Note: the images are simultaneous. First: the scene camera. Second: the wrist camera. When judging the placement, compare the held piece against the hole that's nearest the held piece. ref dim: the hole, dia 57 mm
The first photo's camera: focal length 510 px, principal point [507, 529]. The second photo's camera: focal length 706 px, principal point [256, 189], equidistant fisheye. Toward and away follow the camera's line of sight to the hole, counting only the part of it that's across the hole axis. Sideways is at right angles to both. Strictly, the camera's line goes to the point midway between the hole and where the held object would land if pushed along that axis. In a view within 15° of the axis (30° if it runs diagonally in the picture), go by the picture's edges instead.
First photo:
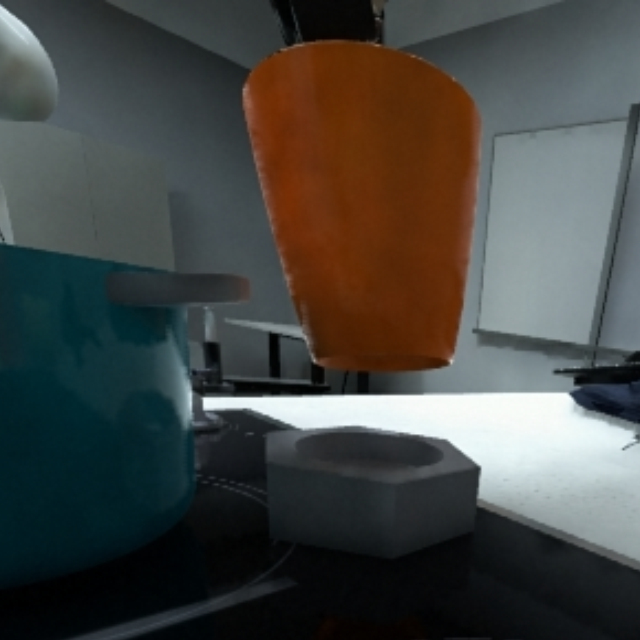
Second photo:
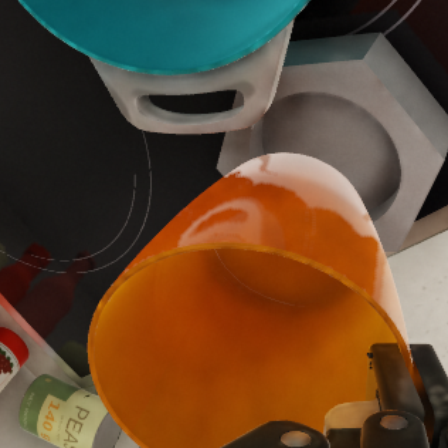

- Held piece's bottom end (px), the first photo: [384, 364]
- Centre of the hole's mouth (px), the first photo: [372, 448]
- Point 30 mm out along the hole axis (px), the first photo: [374, 370]
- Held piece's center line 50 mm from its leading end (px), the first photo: [375, 217]
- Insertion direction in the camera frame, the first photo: [-0.13, 0.92, 0.36]
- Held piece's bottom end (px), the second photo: [289, 223]
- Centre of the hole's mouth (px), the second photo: [323, 165]
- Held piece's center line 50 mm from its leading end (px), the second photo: [263, 314]
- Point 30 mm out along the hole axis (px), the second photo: [295, 210]
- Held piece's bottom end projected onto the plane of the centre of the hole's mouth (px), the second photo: [319, 173]
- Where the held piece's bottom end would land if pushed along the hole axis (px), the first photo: [381, 450]
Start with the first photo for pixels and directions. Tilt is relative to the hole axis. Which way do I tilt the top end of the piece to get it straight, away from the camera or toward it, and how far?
Toward the camera, 12 degrees
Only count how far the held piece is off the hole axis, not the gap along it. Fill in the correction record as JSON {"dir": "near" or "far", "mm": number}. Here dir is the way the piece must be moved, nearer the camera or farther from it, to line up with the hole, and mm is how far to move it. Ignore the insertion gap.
{"dir": "far", "mm": 1.4}
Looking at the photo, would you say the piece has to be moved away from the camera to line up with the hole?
Yes
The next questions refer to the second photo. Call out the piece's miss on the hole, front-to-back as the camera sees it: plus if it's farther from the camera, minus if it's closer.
+3.8 mm
